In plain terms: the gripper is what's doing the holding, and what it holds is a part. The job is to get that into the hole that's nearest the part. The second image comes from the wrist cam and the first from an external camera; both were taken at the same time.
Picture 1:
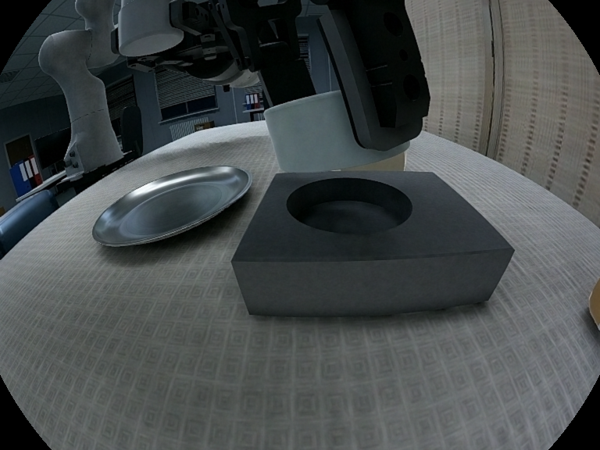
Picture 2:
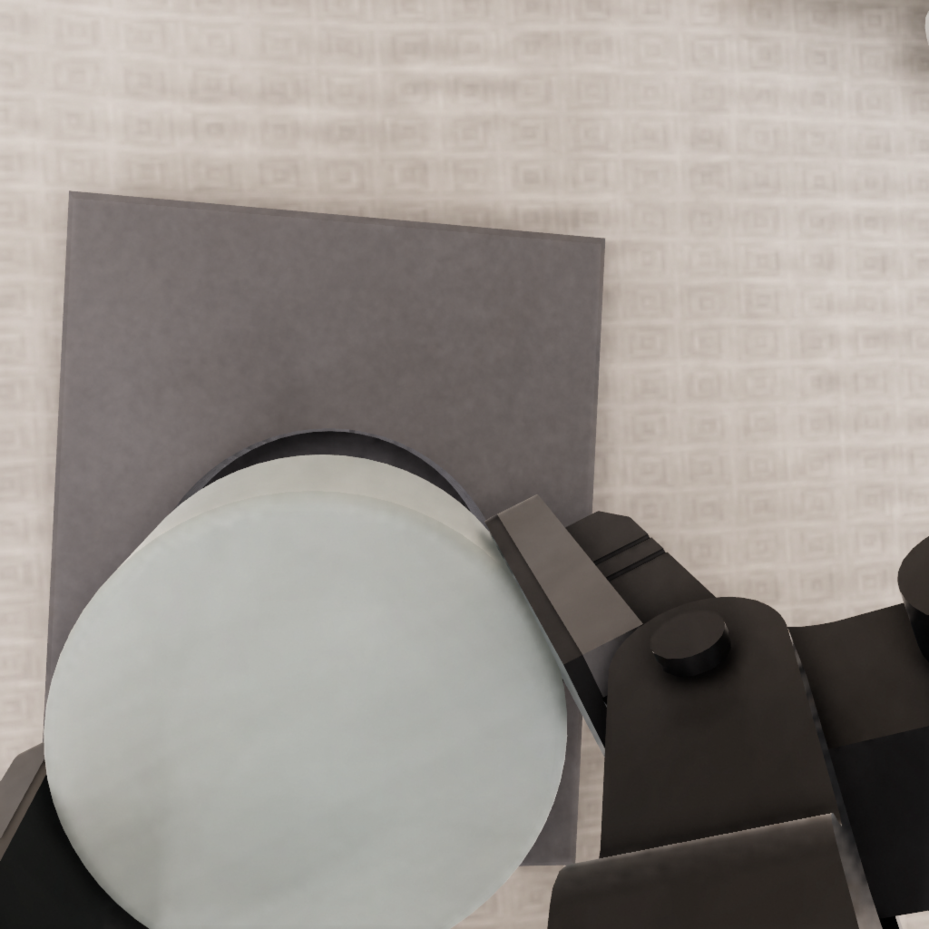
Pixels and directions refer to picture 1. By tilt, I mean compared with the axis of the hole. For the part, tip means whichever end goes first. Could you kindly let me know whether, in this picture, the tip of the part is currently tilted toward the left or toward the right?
The tip is tilted toward the right.
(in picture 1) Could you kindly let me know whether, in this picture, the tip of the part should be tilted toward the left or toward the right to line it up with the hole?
The tip should be tilted toward the left.
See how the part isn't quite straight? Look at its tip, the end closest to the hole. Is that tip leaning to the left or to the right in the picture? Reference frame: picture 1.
Right
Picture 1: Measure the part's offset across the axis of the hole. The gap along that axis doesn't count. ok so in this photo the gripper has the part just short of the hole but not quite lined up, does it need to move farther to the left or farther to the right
farther to the right
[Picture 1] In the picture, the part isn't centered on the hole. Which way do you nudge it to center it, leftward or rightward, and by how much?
Rightward, 2.6 mm
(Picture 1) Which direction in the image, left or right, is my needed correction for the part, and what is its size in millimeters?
Right, 2.6 mm
